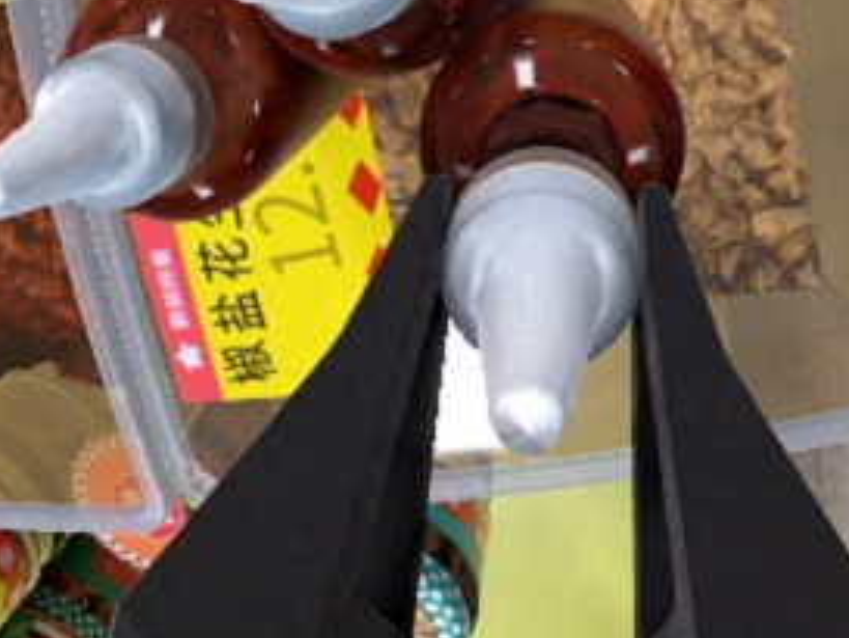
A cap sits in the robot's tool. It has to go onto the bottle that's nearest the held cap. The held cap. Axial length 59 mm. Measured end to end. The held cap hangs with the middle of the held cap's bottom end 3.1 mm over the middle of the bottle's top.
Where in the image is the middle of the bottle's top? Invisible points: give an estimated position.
(545, 195)
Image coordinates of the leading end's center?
(544, 234)
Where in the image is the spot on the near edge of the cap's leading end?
(556, 146)
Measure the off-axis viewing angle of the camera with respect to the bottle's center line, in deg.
17°
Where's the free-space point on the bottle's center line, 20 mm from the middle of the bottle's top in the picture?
(539, 237)
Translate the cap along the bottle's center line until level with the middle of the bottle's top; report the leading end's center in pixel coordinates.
(544, 227)
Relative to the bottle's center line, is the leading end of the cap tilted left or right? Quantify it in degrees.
Left, 1°
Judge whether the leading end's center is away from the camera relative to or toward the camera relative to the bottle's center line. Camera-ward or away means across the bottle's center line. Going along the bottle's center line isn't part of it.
Away
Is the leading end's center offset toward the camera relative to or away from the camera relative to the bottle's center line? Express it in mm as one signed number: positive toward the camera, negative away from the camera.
-5.3
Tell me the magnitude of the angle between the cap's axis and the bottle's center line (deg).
1°
